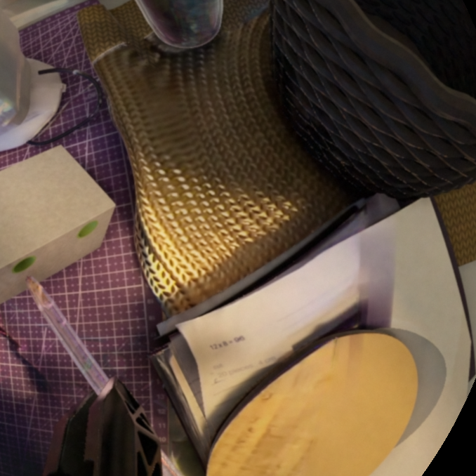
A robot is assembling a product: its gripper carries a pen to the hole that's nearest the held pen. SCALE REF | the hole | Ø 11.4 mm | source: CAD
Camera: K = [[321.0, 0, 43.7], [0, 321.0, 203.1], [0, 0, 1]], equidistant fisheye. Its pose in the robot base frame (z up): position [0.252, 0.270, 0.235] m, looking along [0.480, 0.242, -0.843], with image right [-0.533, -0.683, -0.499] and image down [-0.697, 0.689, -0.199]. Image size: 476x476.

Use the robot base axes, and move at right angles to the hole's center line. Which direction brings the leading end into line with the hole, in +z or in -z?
+z
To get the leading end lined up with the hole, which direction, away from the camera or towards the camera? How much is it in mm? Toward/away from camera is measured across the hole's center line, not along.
towards, 9.8 mm
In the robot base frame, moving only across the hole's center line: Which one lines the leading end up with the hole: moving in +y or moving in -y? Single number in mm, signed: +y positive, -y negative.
-6.0
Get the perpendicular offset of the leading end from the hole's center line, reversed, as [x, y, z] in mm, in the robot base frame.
[0.0, -6.0, 8.0]
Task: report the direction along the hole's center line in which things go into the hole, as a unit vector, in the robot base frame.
[1.00, 0.00, 0.00]
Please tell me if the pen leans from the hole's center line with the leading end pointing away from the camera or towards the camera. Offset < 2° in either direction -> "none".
none
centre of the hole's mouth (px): [24, 264]
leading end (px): [27, 276]
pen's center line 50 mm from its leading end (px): [83, 359]
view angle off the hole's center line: 68°
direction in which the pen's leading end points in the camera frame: [-0.53, -0.70, 0.47]
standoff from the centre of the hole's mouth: 2.3 mm
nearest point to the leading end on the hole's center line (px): [26, 268]
